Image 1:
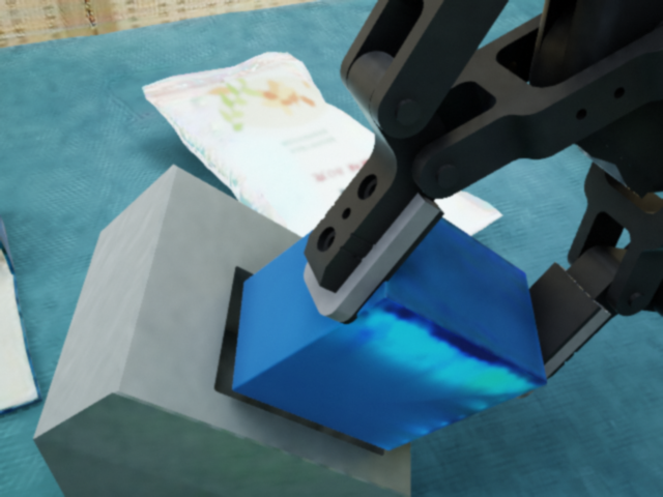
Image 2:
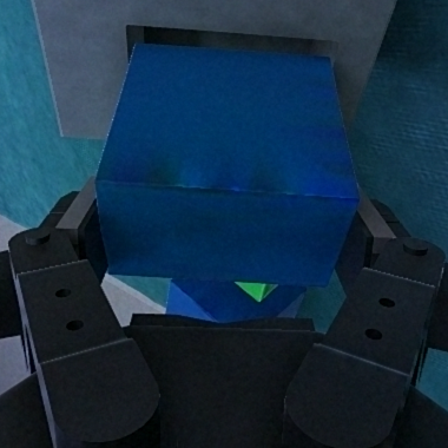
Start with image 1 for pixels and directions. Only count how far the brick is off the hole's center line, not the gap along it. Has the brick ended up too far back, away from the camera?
No
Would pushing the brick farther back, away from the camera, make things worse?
No
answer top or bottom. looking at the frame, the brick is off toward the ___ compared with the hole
bottom
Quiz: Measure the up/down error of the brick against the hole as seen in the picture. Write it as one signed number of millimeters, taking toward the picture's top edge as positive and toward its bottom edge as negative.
-2.3 mm
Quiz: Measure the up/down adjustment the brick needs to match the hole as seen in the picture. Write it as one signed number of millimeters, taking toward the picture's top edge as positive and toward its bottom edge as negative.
+2.3 mm
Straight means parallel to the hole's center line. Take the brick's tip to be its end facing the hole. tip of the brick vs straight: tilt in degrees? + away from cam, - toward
-2°
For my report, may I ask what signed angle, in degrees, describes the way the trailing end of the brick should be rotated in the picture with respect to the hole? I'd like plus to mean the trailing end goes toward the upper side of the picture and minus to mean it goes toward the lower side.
-3°
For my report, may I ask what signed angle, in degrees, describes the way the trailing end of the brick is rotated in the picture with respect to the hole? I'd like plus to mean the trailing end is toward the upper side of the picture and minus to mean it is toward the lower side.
+3°
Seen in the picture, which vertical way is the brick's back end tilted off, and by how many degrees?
Up, 3°
